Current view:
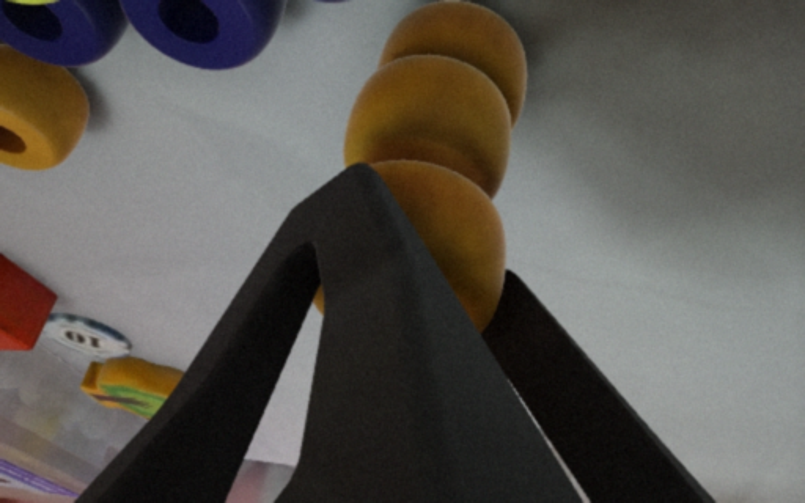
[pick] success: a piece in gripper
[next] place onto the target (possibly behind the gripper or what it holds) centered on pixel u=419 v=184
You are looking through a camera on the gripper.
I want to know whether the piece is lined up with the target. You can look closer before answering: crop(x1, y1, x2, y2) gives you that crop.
crop(270, 30, 560, 320)
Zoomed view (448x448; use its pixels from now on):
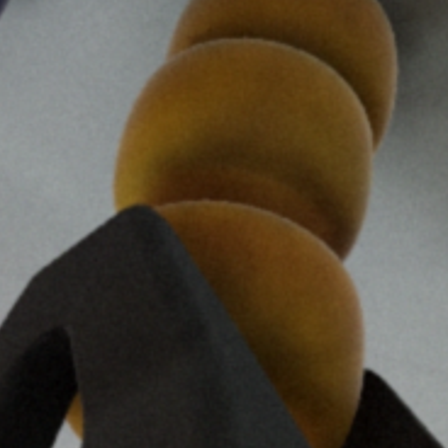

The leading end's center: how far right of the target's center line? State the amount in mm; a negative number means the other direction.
1

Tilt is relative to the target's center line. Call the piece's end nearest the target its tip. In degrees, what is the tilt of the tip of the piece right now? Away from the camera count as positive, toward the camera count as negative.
+4°

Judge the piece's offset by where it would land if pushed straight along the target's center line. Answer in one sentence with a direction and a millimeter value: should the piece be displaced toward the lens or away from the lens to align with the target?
It should be displaced 5 mm away from the lens.

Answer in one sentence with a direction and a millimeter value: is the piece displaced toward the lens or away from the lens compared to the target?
It is displaced 5 mm toward the lens.
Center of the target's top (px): (230, 238)
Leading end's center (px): (227, 280)
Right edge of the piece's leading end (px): (354, 307)
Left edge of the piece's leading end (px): (101, 253)
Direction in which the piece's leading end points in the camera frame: [0.18, -0.80, 0.57]

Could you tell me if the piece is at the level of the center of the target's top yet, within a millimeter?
No
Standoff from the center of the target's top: 9 mm
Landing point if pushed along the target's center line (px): (241, 209)
